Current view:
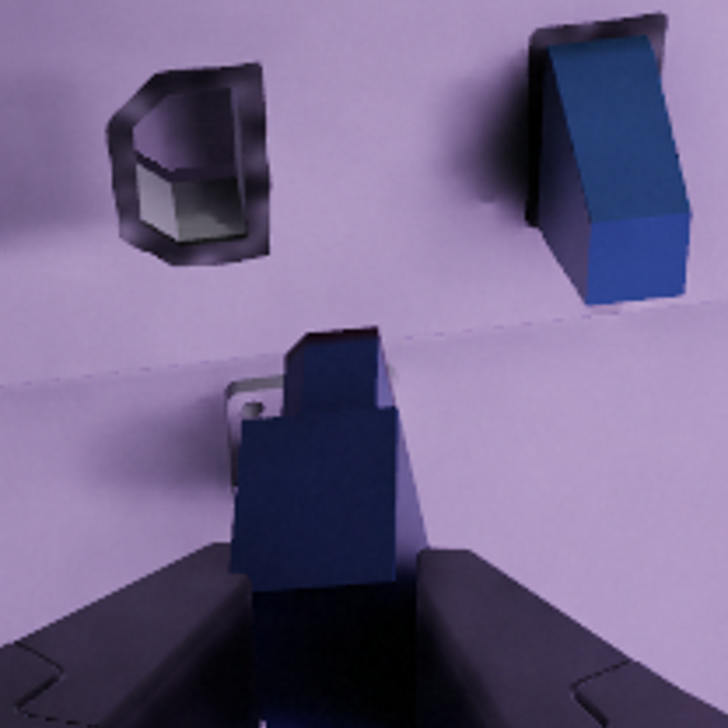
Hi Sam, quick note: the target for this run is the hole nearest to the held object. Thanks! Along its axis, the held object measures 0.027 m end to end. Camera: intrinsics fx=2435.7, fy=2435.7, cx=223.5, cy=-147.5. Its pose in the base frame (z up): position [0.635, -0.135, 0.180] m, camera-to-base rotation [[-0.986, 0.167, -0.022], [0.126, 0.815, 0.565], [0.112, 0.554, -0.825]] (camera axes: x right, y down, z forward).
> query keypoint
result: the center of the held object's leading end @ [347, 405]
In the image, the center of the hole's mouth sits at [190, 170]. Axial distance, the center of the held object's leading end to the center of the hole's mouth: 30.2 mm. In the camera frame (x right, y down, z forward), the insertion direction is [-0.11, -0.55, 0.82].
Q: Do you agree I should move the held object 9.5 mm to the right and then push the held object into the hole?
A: No. That move goes the wrong way. Tilt the held object's tail end 10 degrees to the right, pivoting on its leading end. Move the held object 9.5 mm to the left. Then slide it straight in.

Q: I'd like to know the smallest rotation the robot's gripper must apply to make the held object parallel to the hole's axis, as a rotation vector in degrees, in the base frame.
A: [-2, -10, 0]

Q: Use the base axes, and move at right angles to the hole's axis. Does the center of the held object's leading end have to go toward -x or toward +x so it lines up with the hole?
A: +x

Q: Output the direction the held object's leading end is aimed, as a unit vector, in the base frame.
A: [-0.18, 0.03, -0.98]

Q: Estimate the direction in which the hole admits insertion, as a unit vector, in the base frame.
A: [0.00, 0.00, -1.00]

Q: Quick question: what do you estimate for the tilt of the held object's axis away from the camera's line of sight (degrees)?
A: 46

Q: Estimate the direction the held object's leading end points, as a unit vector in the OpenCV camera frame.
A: [0.07, -0.55, 0.83]

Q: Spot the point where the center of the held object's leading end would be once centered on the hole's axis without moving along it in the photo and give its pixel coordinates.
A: [228, 423]

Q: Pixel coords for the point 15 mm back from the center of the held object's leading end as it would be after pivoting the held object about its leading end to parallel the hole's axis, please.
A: [378, 555]

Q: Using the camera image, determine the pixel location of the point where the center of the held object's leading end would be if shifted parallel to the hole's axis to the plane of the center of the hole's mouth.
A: [295, 155]

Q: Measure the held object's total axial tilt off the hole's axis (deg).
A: 10
